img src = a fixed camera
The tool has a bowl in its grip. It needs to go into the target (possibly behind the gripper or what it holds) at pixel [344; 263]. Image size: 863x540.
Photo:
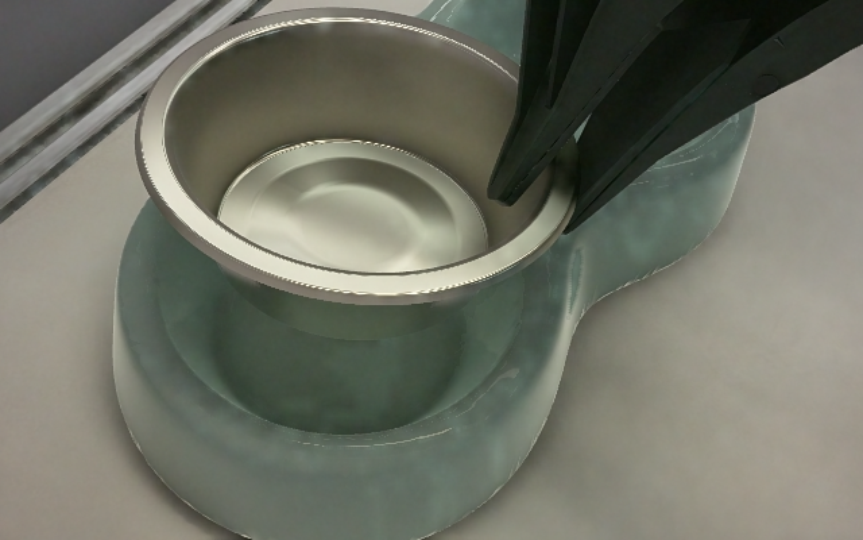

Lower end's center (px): (354, 230)
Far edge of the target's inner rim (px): (355, 128)
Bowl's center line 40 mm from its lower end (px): (365, 138)
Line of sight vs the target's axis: 35 deg
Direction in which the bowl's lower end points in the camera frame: [-0.14, 0.67, 0.73]
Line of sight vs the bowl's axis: 45 deg
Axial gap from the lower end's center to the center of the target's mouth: 8 mm

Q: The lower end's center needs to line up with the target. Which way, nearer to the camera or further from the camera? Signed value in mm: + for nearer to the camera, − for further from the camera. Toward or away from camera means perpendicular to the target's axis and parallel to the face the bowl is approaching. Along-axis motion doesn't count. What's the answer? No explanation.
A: 8

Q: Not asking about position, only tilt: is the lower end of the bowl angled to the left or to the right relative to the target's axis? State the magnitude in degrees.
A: Left, 1 deg

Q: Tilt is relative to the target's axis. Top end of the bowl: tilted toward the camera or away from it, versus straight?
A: Away
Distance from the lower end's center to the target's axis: 9 mm
